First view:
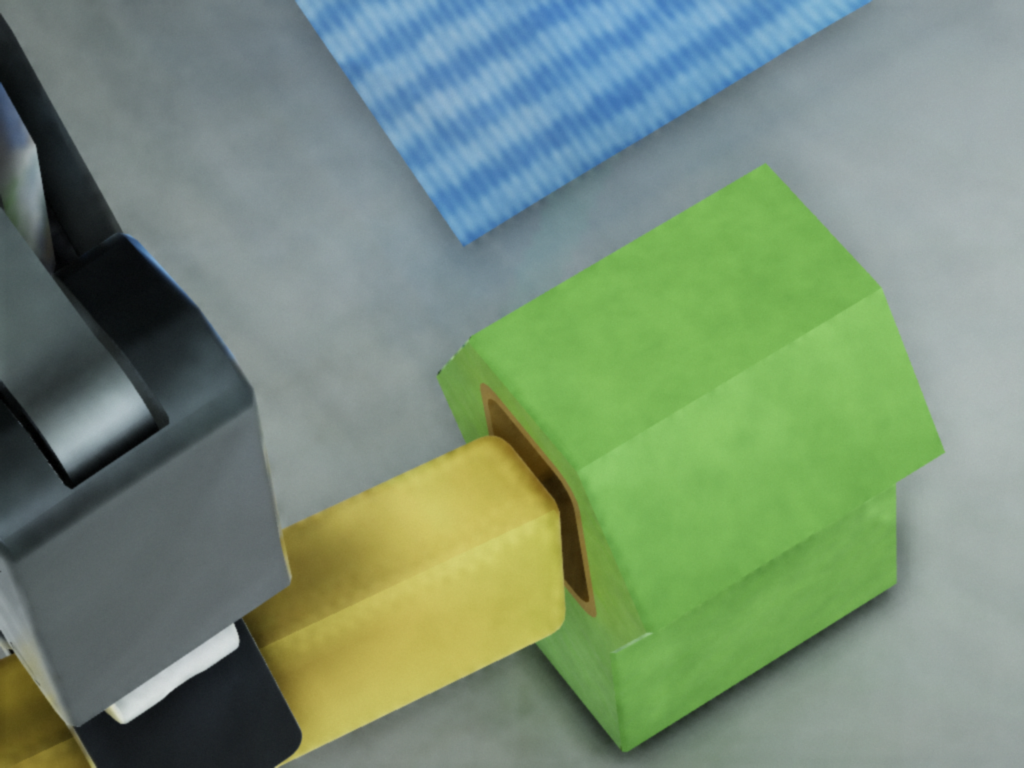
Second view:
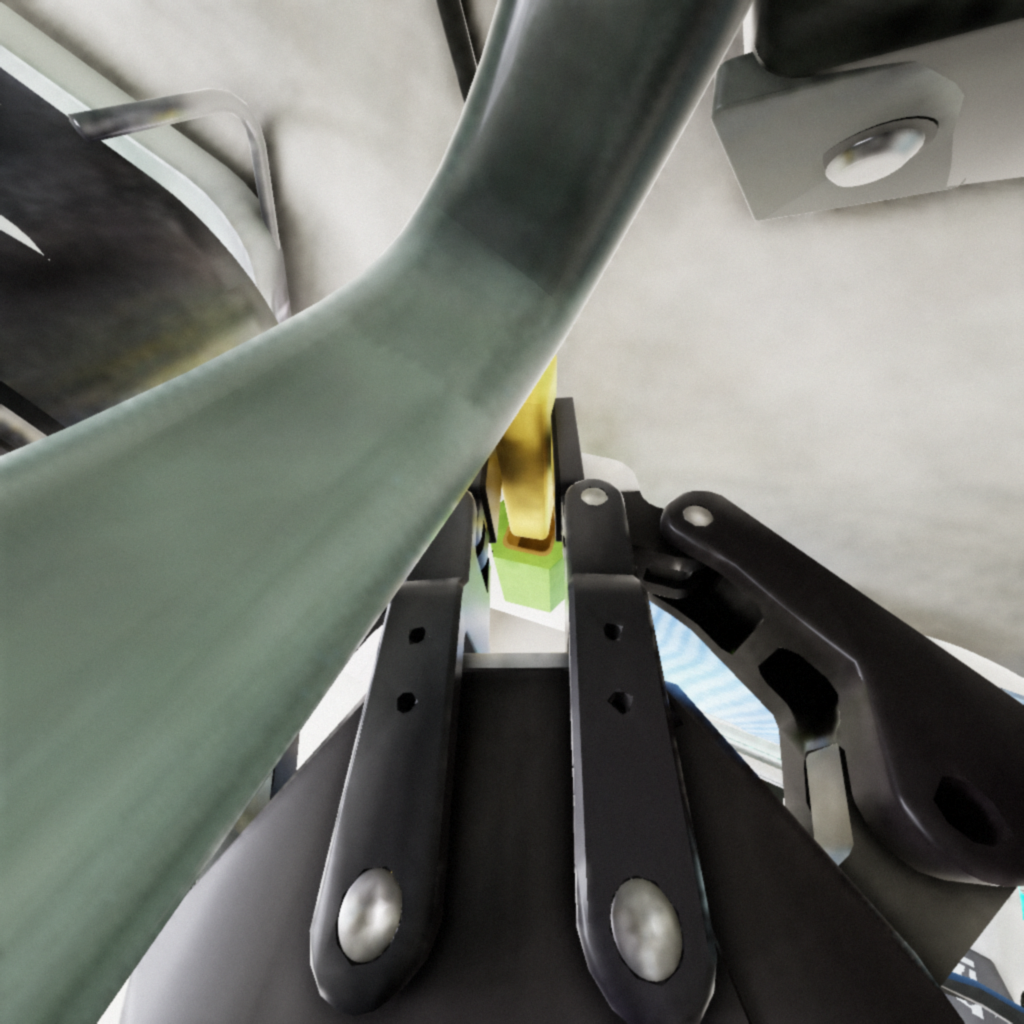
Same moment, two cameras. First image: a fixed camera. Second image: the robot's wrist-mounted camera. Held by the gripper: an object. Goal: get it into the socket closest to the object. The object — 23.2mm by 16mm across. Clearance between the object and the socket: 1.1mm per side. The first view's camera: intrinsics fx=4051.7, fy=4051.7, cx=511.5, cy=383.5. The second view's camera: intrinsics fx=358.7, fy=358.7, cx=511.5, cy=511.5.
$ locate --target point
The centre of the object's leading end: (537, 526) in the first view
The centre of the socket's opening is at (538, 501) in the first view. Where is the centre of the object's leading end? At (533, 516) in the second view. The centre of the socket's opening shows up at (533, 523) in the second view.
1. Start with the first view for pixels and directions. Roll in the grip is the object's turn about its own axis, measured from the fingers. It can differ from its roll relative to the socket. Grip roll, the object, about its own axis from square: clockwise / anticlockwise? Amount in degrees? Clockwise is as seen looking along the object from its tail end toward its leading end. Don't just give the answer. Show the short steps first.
Across its leading end, its midline runs from (505, 486) to (570, 567)
Square in the fingers, that would run from (506, 495) to (569, 558)
So it's rolled about 11° clockwise
Answer: 11° clockwise

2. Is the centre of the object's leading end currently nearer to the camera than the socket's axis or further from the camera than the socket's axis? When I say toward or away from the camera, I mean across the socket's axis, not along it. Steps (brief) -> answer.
The first view: leading end at (537, 526), socket at (538, 501)
The second view: leading end at (533, 516), socket at (533, 523)
Let g be the gap along the axis, d the offset away from the first view's camera, and s the offset downward in the first view
s ≈ 2.4 mm
In the first view it looks 1.6 mm out along the axis: 0.97 g + 0.24 d = 1.6
In the second view it looks 0.0 mm across the axis (right is positive): 0.77 d - 0.64 s = 0.0
Solving: g = 1.2 mm, d = 2.0 mm
Answer: further

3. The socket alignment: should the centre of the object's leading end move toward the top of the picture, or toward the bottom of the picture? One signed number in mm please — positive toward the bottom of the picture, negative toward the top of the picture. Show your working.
Leading end at (537, 526), socket at (538, 501)
Gap along the axis ≈ 1.2 mm
Pushed straight in, it lands at (546, 521)
Its miss has a component of 20.6 px toward the bottom of the picture
Scale that way ≈ 8.53 px/mm
Offset = 20.6 / 8.53 = 2.4 mm
Answer: -2.4

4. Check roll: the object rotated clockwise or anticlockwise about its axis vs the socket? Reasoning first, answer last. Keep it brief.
Across its leading end, its midline runs from (505, 486) to (570, 567)
Matched to the socket, that would run from (505, 483) to (570, 570)
So it's rolled about 5° anticlockwise
Answer: anticlockwise

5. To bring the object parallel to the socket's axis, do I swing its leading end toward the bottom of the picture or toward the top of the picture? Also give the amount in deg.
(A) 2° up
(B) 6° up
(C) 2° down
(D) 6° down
B

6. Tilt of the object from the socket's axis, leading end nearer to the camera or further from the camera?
further
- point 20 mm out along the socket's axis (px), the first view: (395, 588)
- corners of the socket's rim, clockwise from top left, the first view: (485, 388), (571, 492), (591, 612), (508, 510)
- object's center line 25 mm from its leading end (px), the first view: (351, 614)
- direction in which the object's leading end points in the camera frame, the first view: [0.86, -0.40, 0.32]
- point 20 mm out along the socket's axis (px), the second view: (531, 493)
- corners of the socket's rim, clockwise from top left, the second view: (521, 497), (561, 504), (547, 553), (504, 544)
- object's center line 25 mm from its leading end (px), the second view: (530, 482)
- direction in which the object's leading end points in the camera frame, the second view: [0.09, 0.51, 0.86]
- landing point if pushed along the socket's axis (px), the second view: (533, 518)

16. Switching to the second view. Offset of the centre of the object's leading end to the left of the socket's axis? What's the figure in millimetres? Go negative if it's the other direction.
0.0
